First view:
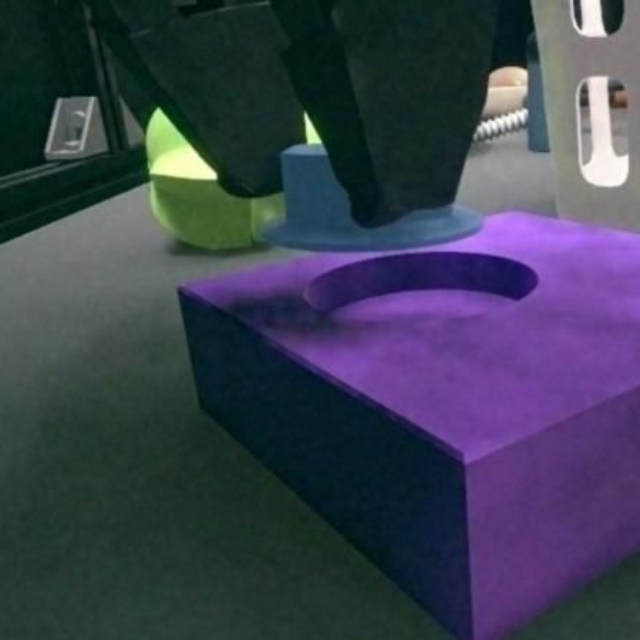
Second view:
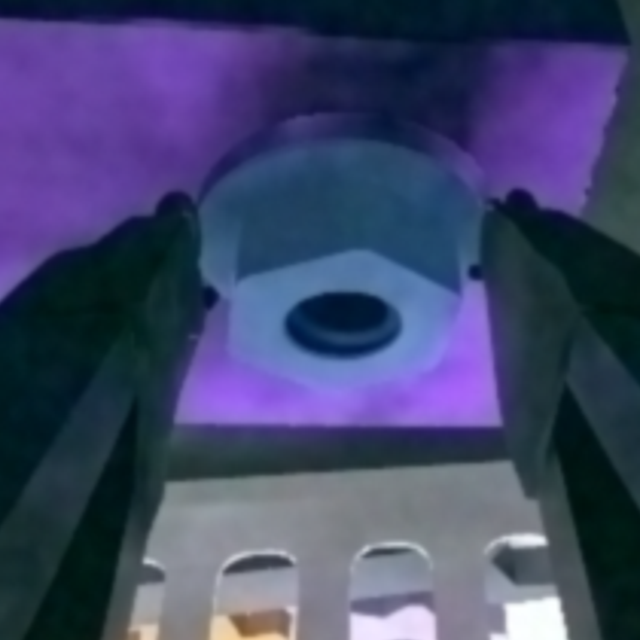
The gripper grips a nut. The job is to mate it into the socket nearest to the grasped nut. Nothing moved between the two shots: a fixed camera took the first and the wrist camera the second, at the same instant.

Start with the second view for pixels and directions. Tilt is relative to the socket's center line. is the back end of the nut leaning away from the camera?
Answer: yes
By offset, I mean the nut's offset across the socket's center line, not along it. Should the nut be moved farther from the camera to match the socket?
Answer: Yes
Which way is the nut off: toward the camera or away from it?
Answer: Toward the camera, 9 mm.
